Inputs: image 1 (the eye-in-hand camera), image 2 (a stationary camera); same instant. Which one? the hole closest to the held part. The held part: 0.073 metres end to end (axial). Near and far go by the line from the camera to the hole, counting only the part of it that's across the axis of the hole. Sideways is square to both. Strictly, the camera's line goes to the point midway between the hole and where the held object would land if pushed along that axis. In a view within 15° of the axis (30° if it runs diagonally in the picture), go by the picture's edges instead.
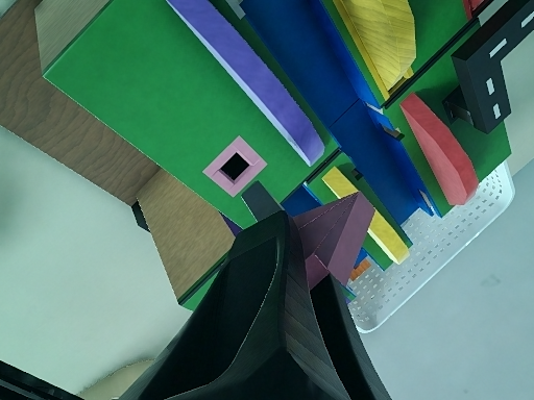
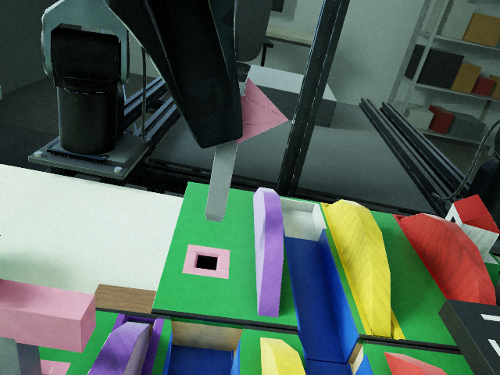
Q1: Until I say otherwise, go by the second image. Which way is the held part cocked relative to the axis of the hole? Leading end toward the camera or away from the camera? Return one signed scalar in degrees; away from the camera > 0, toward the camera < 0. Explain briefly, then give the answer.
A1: If it were straight, the held part would be seen about 56° from end-on
It's seen about 70° from end-on
Its back end leans 70 - 56 = 14° away from the camera, so its leading end points toward the camera
=> -14
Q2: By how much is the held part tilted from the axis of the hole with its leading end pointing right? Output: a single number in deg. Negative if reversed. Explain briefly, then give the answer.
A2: Leading end at (214, 218)
50 mm back along its center line: (230, 123)
If it were straight, that would be at (229, 129)
The difference has a component of 0.6 px right
At about 2.12 px/mm, that's 0.6 / 2.12 = 0.3 mm
Its back end leans asin(0.3 / 50) = 0° that way
=> 0
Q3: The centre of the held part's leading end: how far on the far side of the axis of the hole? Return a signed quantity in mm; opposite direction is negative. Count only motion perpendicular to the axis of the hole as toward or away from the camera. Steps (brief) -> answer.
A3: The second image: leading end at (214, 218), hole at (207, 260)
The first image: leading end at (254, 192), hole at (236, 167)
Let g be the gap along the axis, d the offset away from the second image's camera, and s the offset to the right in the second image
s ≈ -0.3 mm
In the second image it looks 21.6 mm out along the axis: 0.76 g + 0.64 d = 21.6
In the first image it looks 13.0 mm out along the axis: 0.6 g - 0.8 d - 0.08 s = 13.0
Solving: g = 25.8 mm, d = 3.1 mm
=> 3.1
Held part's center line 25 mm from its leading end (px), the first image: (272, 216)
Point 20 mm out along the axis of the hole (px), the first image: (253, 188)
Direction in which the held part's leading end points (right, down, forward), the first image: [-0.30, -0.38, 0.88]
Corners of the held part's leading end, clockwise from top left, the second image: (206, 214), (222, 217), (221, 223), (205, 220)
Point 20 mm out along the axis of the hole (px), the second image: (212, 231)
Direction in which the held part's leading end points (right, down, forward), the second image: [-0.19, 0.95, 0.24]
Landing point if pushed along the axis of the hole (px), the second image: (207, 257)
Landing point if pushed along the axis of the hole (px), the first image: (232, 164)
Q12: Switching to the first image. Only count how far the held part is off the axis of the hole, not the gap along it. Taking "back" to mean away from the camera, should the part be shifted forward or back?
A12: back
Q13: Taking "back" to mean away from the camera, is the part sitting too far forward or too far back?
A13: too far forward
